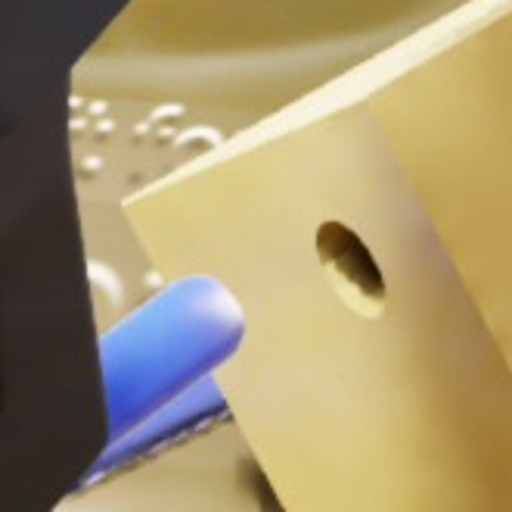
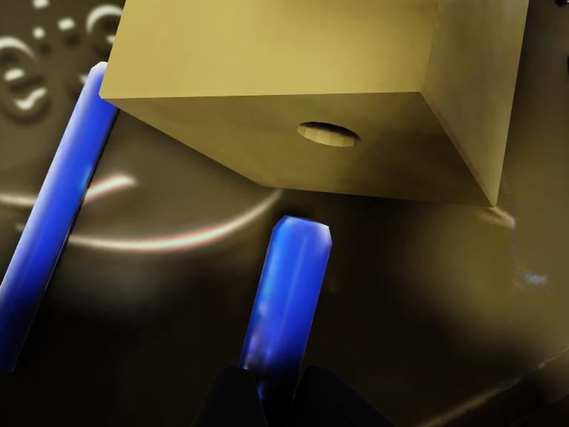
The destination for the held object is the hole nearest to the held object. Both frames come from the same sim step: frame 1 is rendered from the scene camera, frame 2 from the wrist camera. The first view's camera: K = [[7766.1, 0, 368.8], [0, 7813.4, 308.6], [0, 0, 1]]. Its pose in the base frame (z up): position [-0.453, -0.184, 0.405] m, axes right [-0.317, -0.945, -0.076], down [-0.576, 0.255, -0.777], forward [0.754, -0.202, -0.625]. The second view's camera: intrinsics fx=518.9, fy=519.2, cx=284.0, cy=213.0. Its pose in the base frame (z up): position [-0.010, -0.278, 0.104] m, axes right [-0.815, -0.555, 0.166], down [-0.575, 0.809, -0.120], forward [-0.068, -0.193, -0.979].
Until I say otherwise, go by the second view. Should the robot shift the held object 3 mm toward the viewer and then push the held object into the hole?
No. That move goes the wrong way. Swing the held object's rear end 9° toward the viewer, pivoting on its leading end. Move the held object 3 mm away from the viewer. Then slide it straight in.
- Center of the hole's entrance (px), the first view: [350, 269]
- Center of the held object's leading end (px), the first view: [226, 301]
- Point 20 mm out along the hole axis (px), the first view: [142, 391]
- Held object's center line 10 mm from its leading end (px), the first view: [123, 379]
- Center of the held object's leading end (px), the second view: [307, 218]
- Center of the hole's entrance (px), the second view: [328, 134]
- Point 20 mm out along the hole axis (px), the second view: [293, 297]
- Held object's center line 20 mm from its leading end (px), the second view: [264, 389]
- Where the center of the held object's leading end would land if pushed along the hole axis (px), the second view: [327, 126]
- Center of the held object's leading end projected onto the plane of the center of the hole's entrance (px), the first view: [340, 234]

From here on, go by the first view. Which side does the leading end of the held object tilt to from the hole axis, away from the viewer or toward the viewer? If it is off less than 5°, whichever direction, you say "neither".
Toward

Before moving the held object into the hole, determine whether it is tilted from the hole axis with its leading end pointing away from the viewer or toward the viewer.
Toward
